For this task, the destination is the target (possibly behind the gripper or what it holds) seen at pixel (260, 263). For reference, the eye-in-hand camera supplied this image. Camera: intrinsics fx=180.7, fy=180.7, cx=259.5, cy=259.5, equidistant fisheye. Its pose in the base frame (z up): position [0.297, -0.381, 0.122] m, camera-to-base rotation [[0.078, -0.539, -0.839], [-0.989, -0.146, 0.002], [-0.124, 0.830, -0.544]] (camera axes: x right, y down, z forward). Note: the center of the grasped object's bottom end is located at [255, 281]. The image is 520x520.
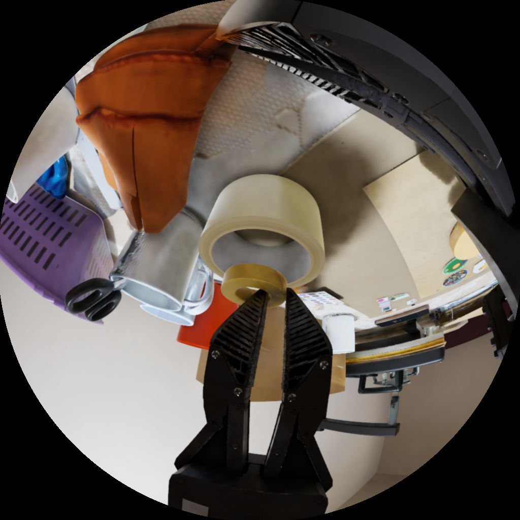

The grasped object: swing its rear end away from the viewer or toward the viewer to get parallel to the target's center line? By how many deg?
away, 3 deg
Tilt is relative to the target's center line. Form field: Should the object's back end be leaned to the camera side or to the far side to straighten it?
The back end should be leaned 3° to the far side.
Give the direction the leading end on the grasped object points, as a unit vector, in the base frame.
[-0.06, -0.01, -1.00]
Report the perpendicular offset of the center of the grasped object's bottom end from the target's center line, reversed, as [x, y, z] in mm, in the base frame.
[4.3, -1.6, 0.0]
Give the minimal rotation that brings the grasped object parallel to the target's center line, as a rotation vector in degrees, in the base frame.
[0, -3, 0]
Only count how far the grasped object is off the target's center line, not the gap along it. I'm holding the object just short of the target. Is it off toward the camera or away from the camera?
It's off away from the camera.
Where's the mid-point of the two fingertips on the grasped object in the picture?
[277, 288]
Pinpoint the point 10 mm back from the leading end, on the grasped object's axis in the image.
[253, 293]
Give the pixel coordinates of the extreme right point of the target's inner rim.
[308, 270]
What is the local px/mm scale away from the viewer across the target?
0.7
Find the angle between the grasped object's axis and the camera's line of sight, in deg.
61 deg
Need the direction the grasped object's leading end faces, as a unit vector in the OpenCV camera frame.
[0.13, -0.79, 0.59]
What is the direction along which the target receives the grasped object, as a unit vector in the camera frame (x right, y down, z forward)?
[0.12, -0.83, 0.54]
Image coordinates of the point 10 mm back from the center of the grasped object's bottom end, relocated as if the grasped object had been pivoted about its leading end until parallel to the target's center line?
[253, 294]
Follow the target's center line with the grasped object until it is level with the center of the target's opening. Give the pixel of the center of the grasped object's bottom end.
[257, 266]
